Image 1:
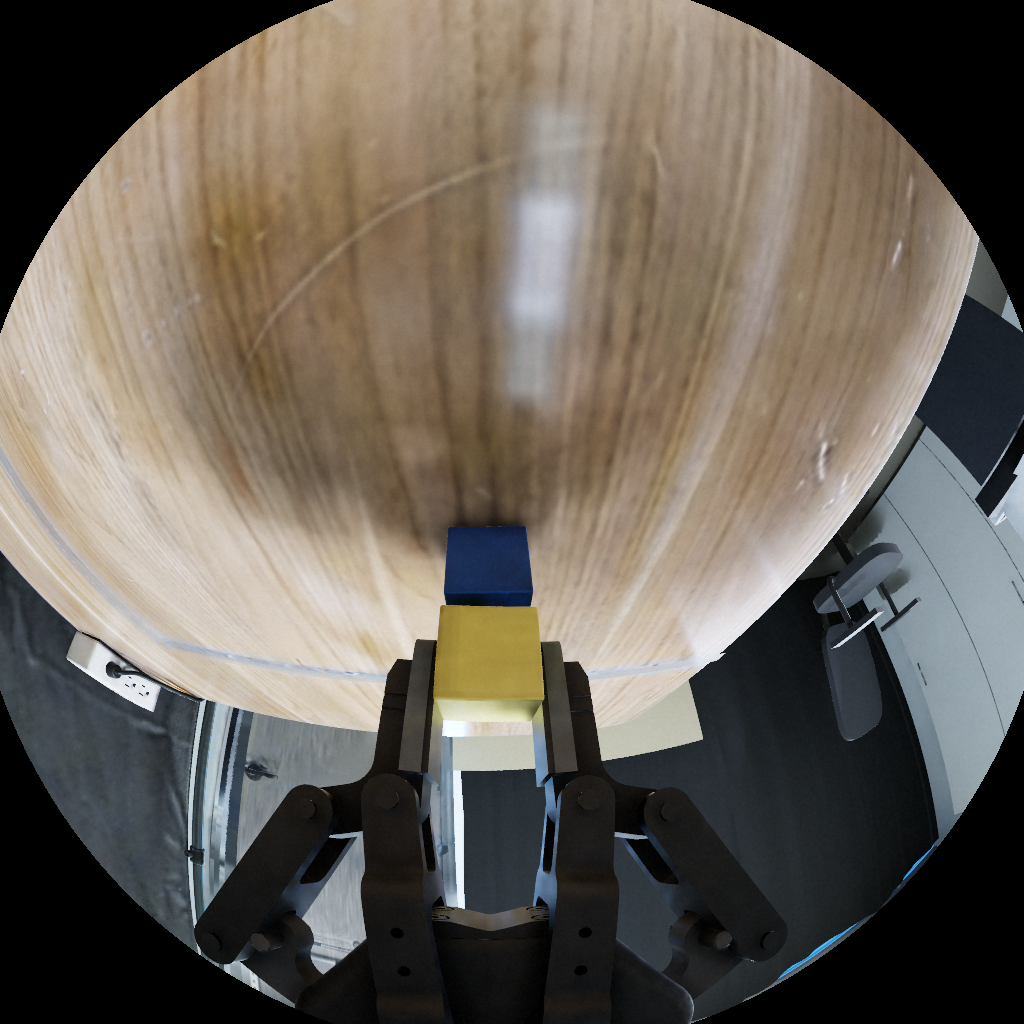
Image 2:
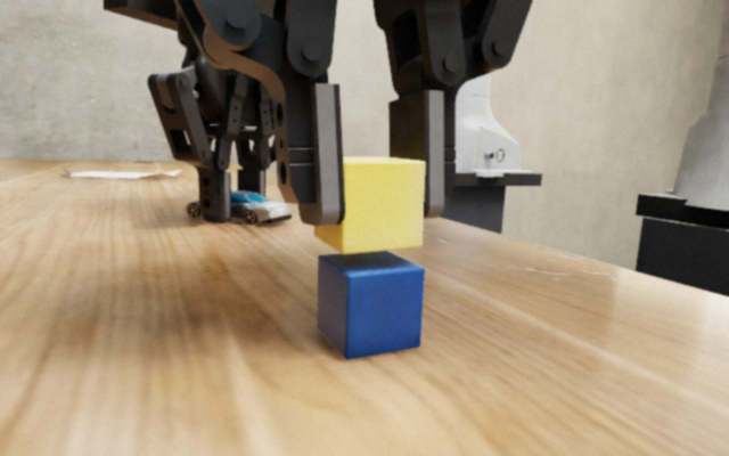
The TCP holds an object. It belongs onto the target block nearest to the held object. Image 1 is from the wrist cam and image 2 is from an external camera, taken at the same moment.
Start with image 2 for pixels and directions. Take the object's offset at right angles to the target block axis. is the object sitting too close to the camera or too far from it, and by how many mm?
too far from the camera, 2.2 mm
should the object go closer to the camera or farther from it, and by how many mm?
closer to the camera, 2.2 mm
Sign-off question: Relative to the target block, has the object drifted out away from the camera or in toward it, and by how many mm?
Out away from the camera, 2.2 mm
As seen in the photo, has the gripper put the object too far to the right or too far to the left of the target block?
It has put it too far to the left.
